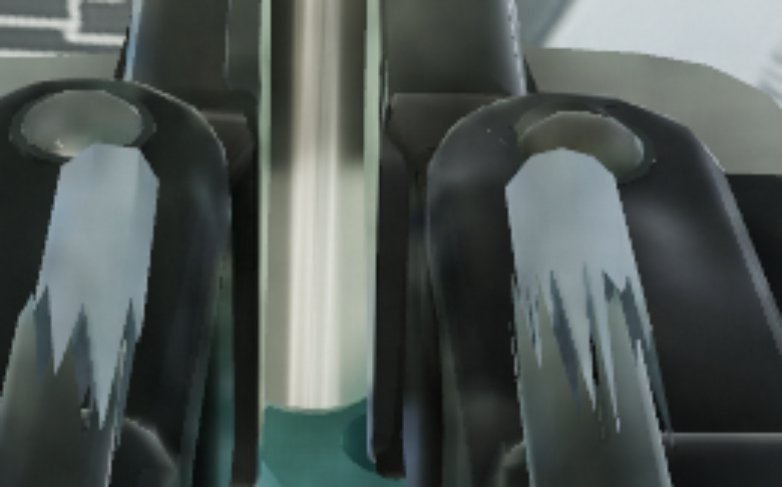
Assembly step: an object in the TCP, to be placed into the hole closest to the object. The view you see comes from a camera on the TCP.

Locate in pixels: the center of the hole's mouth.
[418, 443]
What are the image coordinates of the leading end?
[308, 394]
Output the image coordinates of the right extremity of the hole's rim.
[497, 447]
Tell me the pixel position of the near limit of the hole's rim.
[419, 483]
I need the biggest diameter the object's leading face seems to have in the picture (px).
129 px
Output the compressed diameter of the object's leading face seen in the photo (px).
49 px
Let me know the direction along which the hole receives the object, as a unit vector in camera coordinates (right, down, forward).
[0.00, 0.97, 0.25]
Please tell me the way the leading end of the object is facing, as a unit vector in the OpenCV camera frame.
[-0.01, 0.99, 0.15]
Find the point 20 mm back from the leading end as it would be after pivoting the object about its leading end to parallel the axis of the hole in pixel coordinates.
[315, 88]
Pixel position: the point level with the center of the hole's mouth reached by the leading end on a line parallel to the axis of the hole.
[307, 425]
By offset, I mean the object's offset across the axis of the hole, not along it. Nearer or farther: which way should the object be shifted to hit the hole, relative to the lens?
Nearer
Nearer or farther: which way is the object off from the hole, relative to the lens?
Farther
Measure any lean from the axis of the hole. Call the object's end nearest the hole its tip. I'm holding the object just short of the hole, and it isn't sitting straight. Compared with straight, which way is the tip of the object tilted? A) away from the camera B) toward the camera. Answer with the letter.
B
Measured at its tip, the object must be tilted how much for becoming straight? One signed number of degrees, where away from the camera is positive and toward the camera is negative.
+6°
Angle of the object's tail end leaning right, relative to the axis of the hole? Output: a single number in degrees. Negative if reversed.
0
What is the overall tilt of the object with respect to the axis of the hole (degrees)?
6°
